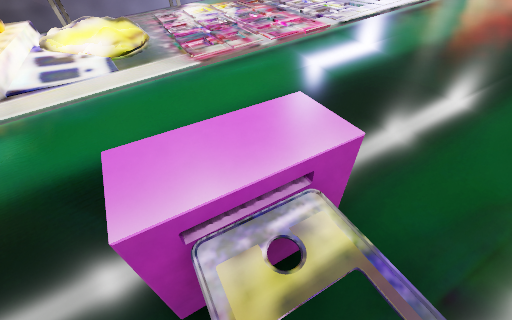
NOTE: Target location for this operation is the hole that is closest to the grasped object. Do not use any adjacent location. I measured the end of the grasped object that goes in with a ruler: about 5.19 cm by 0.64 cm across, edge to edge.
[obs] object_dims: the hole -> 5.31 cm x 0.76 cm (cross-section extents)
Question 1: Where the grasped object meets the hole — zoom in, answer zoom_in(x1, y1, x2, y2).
zoom_in(130, 40, 410, 320)
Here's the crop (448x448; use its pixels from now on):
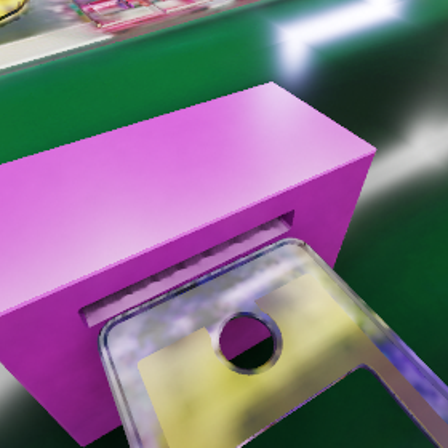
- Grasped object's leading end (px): x=204, y=281
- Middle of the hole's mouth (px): x=199, y=264
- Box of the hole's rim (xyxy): [76, 208, 295, 328]
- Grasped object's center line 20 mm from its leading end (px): x=254, y=358
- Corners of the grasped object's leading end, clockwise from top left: x=97, y=322, x=292, y=232, x=288, y=249, x=103, y=338
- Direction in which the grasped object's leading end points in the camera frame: [-0.48, -0.58, 0.66]
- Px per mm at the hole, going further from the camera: 2.4
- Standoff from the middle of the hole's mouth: 2 mm
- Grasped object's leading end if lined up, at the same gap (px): x=203, y=269
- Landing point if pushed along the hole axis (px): x=200, y=275

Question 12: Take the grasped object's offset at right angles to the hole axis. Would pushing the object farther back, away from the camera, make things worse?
Yes

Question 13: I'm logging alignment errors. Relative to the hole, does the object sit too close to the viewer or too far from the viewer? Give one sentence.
It sits too far from the viewer.
